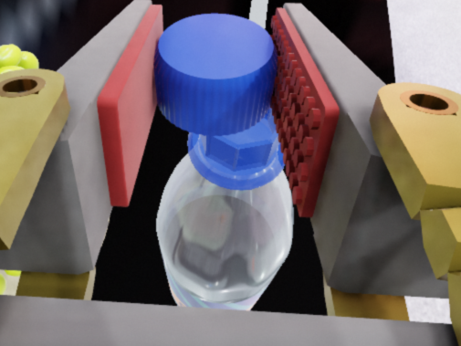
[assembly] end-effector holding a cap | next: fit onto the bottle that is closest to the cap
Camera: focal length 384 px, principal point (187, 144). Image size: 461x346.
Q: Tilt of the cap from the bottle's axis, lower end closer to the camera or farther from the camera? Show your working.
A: If it were straight, the cap would be seen about 40° from end-on
It's seen about 49° from end-on
Its back end leans 49 - 40 = 9° farther from the camera, so its lower end points closer to the camera
Answer: closer

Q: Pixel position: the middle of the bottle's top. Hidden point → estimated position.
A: (243, 111)

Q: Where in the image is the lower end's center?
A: (213, 94)

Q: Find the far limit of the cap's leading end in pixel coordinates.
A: (219, 61)

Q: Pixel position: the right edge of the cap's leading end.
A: (271, 99)

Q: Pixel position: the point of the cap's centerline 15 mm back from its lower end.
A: (215, 46)

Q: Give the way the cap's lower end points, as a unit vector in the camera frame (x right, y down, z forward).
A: [0.02, 0.67, 0.74]

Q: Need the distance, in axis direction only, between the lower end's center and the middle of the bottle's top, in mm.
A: 6.8 mm

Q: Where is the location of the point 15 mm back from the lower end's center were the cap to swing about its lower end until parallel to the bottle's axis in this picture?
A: (215, 53)

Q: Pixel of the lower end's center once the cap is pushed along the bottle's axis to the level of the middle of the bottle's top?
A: (212, 110)

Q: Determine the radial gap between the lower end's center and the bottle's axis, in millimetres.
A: 8.7 mm
